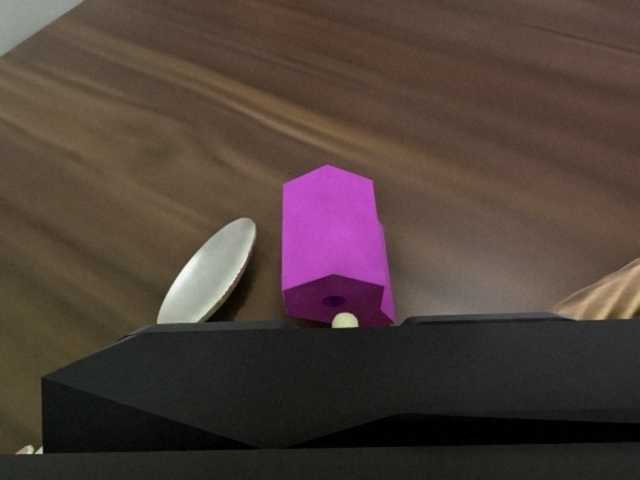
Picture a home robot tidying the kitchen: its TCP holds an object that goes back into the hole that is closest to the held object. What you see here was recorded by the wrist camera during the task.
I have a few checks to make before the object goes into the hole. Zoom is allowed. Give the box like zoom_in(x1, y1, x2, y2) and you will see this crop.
zoom_in(280, 240, 390, 350)
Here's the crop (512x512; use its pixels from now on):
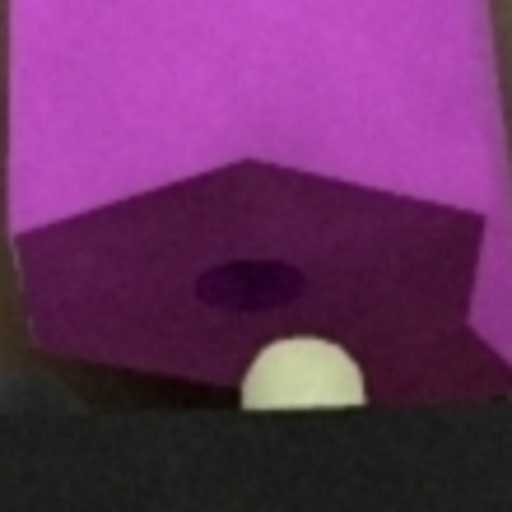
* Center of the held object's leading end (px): (301, 354)
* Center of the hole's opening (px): (250, 286)
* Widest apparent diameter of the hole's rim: 117 px
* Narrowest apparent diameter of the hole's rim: 52 px
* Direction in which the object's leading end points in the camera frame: [0.00, -0.76, 0.65]
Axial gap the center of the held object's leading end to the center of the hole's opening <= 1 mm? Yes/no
No
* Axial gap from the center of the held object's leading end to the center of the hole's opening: 9.2 mm
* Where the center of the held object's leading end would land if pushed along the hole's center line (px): (293, 223)
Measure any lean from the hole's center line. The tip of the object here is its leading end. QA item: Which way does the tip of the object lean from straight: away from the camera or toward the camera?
The tip leans 7° away from the camera.
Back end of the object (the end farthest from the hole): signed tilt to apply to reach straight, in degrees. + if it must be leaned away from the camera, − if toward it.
7°
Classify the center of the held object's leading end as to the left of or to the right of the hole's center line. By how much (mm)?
Right, 3.1 mm
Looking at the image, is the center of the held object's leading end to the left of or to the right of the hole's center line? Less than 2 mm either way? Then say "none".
Right
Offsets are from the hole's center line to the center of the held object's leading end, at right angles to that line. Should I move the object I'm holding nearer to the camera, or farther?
I should move it farther.
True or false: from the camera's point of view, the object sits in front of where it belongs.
True
